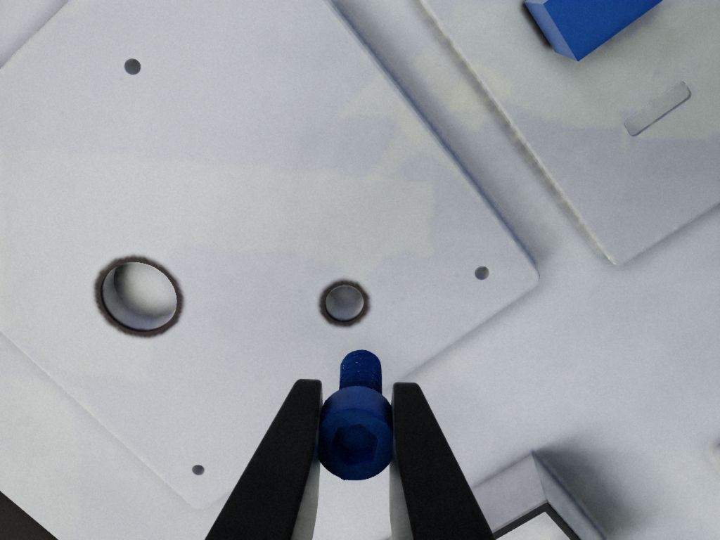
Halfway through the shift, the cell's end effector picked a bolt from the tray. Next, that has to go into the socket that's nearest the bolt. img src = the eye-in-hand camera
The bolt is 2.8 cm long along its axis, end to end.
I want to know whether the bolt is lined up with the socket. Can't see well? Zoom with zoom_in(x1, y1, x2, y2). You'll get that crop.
zoom_in(250, 200, 560, 510)
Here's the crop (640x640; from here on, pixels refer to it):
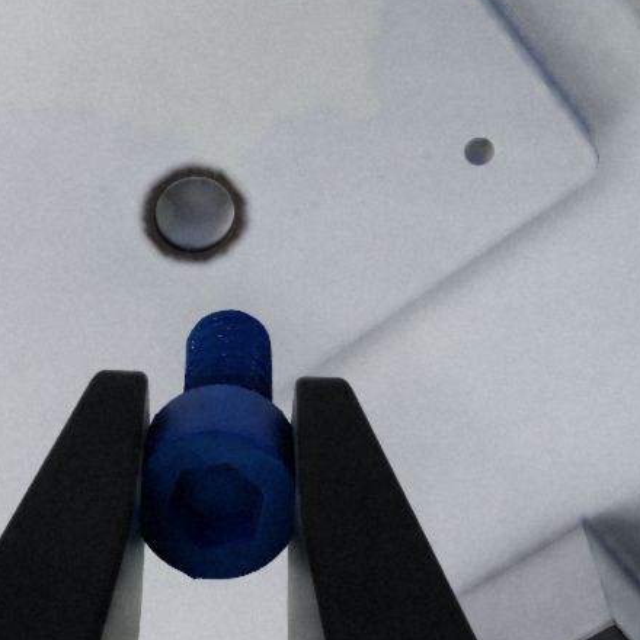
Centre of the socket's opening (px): (194, 215)
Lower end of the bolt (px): (229, 346)
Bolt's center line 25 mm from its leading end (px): (219, 485)
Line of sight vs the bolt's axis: 24.6°
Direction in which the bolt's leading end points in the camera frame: [0.03, -0.29, 0.96]

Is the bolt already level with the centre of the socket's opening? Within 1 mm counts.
No
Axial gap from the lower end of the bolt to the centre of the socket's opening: 0.033 m
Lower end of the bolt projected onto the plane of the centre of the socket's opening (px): (240, 198)

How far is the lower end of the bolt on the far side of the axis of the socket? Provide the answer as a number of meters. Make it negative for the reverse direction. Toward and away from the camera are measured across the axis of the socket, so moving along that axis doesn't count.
-0.003

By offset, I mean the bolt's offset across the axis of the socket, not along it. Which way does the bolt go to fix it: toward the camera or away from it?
Away from the camera, 3 mm.

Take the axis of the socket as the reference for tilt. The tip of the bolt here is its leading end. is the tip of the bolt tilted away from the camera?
yes

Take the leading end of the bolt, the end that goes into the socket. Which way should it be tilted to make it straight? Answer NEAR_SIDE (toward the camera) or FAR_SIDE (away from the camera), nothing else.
NEAR_SIDE

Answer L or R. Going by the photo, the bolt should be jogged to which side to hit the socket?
L

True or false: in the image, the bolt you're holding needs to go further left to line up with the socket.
True
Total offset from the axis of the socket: 0.006 m
